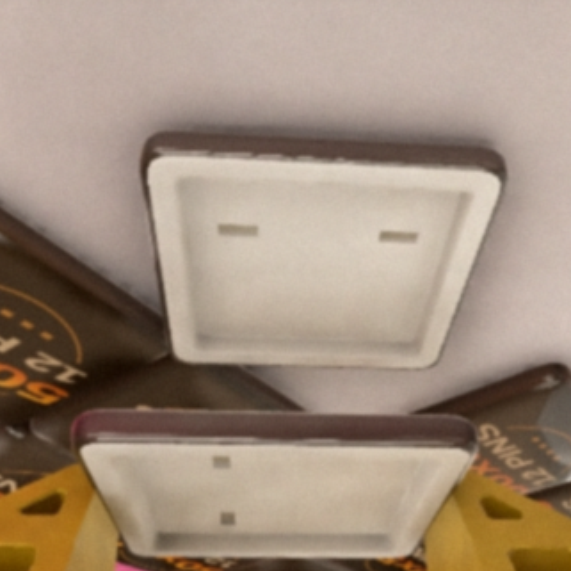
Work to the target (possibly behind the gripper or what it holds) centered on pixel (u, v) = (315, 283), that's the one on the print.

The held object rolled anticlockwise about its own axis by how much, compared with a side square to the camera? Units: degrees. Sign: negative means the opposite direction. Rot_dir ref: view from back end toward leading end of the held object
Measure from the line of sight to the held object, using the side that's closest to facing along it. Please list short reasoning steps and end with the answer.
Across its leading end, its midline runs from (117, 470) to (429, 474)
Square to the camera, that would run from (117, 472) to (429, 473)
So it's rolled about 1° clockwise
Answer: -1
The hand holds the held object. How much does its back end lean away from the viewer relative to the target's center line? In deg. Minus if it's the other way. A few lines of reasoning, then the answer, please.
If it were straight, the held object would be seen about 64° from end-on
It's seen about 68° from end-on
Its back end leans 68 - 64 = 4° away from the viewer, so its leading end points toward the viewer
Answer: 4
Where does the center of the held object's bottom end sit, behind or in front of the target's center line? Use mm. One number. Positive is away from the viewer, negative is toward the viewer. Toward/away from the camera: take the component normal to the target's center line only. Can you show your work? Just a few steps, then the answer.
Leading end at (275, 472), target at (315, 283)
Gap along the axis ≈ 30.8 mm
Pushed straight on, it lands at (275, 305)
Its miss has a component of 21.8 px away from the viewer
Scale that way ≈ 3.9 px/mm
Offset = 21.8 / 3.9 = 5.6 mm
Answer: 5.6
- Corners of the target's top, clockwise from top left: (133, 147), (520, 167), (438, 373), (168, 366)
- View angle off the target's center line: 52°
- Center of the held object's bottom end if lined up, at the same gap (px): (319, 455)
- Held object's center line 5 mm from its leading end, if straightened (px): (275, 503)
